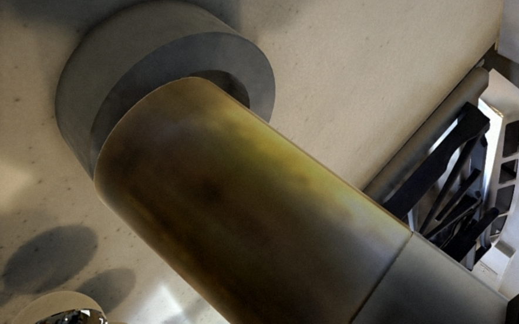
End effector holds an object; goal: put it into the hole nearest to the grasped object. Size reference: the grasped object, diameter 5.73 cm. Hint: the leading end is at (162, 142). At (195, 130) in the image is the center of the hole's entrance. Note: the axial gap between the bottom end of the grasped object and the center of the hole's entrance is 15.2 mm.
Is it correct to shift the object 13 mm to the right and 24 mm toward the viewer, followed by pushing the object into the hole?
No. That move goes the wrong way. Swing the object's back end 6 deg to the left and 13 deg toward the viewer, pivoting on its leading end. Shift the object 13 mm to the right and 24 mm away from the viewer. Then slide it straight in.
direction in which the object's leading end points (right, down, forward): [-0.77, -0.56, 0.30]
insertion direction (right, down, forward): [-0.66, -0.54, 0.53]
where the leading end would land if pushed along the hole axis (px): (142, 121)
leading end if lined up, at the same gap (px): (214, 149)
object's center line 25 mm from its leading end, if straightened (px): (198, 182)
